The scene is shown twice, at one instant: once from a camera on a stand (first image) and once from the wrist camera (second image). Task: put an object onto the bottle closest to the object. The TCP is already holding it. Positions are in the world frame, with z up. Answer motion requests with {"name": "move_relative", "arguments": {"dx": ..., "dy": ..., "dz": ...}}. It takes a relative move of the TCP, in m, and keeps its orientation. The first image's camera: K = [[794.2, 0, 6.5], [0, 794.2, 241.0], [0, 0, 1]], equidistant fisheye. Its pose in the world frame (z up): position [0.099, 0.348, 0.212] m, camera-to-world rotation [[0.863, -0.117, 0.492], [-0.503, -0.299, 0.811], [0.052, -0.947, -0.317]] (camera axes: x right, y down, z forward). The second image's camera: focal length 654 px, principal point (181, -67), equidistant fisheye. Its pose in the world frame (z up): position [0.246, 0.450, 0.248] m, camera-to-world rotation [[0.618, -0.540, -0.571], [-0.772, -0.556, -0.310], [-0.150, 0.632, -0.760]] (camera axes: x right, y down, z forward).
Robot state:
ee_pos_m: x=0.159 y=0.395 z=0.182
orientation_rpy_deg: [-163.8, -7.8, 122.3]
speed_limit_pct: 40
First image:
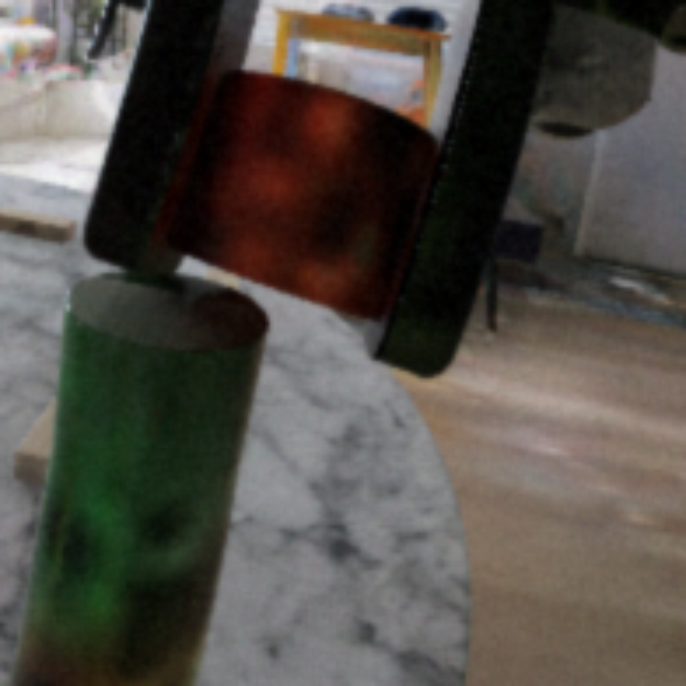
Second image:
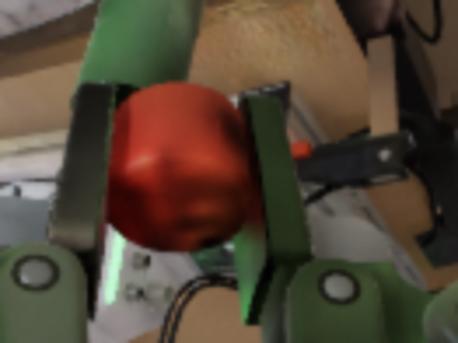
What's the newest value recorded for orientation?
[-163.8, -7.8, 122.3]
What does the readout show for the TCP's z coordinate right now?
0.182
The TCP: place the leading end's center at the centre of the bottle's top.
{"name": "move_relative", "arguments": {"dx": -0.008, "dy": 0.007, "dz": -0.004}}
